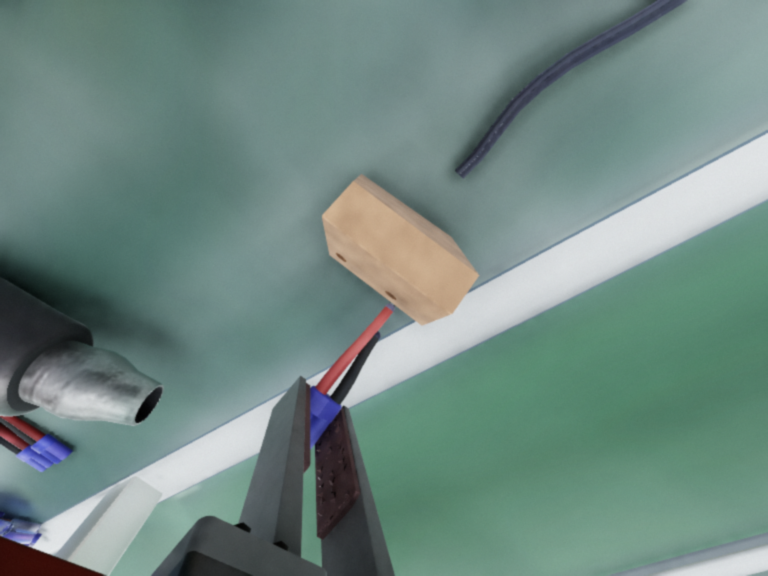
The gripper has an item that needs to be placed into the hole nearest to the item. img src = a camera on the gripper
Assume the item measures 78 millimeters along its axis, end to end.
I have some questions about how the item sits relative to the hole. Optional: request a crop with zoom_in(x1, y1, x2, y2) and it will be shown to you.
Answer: zoom_in(330, 270, 430, 370)
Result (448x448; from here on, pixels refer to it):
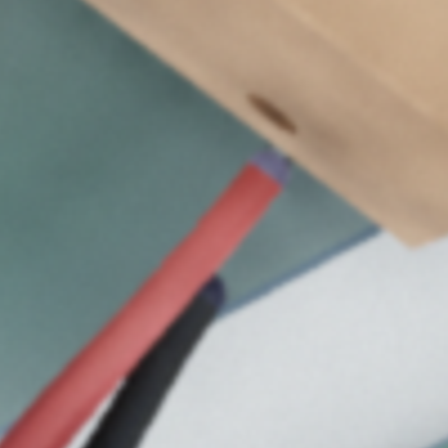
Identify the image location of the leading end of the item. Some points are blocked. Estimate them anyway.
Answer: (280, 155)
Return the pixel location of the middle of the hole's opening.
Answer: (271, 113)
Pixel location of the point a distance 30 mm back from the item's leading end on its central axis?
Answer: (118, 372)
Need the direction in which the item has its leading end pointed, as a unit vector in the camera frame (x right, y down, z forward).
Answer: [0.59, -0.78, 0.21]
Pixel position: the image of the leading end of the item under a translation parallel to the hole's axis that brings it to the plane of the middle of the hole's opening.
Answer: (301, 127)
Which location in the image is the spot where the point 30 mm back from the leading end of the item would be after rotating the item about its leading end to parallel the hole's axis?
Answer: (116, 370)
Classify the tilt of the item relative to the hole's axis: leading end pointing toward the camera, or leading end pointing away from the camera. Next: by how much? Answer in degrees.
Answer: toward, 1°
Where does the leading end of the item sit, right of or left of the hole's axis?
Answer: right
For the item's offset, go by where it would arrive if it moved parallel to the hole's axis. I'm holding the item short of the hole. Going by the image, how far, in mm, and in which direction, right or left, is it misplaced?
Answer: 3.7 mm, right
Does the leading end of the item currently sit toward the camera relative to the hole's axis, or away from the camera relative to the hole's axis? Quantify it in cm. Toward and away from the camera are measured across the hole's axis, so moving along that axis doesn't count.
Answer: Hard to tell from this view: somewhere between 1.10 cm toward and 0.10 cm toward. A closer look or another angle would help.
